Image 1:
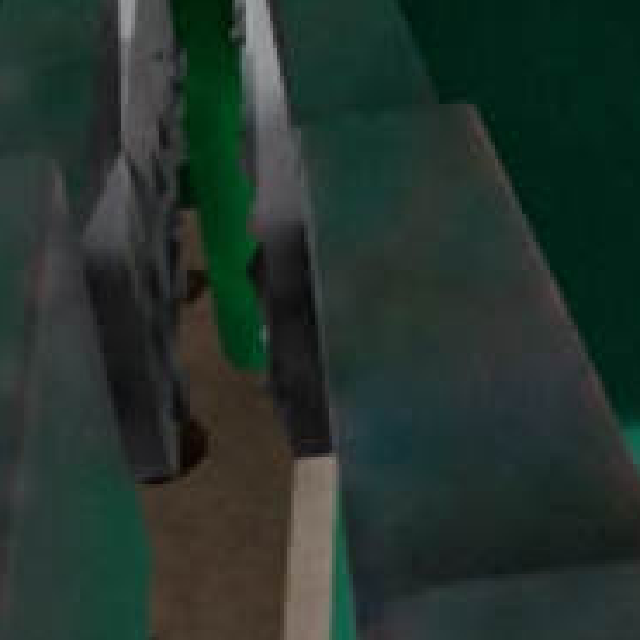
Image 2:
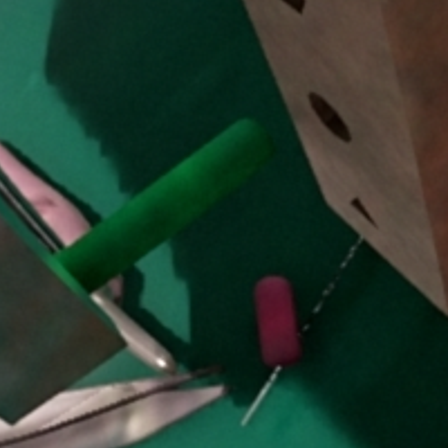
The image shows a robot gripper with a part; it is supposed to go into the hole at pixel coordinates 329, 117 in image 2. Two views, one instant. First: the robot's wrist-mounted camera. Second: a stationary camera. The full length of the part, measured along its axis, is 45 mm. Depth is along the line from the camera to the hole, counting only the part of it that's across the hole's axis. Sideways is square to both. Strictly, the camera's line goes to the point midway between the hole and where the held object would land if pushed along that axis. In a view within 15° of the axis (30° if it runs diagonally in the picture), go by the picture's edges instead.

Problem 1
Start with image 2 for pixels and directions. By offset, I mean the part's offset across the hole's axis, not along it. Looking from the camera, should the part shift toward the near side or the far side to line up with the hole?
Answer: Near side

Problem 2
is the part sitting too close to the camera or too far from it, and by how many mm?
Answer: too far from the camera, 9.3 mm

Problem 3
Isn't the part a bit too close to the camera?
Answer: No

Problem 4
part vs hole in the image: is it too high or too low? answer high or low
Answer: high

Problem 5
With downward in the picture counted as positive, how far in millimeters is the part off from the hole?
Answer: -3.0 mm

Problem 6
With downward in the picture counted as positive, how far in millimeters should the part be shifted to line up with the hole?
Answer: +3.0 mm
